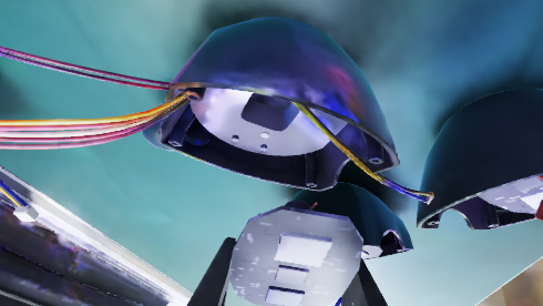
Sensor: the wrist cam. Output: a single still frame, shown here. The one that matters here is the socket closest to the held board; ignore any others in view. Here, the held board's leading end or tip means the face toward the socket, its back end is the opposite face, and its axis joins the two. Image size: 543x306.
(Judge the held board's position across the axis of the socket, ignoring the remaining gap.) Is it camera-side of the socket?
No.
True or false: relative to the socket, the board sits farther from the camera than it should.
True
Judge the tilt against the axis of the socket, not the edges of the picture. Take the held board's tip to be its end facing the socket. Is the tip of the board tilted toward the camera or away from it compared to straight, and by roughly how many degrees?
Away from the camera, 12°
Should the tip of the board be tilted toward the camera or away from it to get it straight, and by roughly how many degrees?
Toward the camera, 12°
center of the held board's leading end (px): [297, 208]
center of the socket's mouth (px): [269, 112]
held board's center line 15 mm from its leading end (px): [294, 243]
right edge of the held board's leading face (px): [313, 210]
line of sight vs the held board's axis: 53°
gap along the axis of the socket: 36 mm
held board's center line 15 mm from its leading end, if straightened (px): [294, 247]
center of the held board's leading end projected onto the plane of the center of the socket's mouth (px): [303, 132]
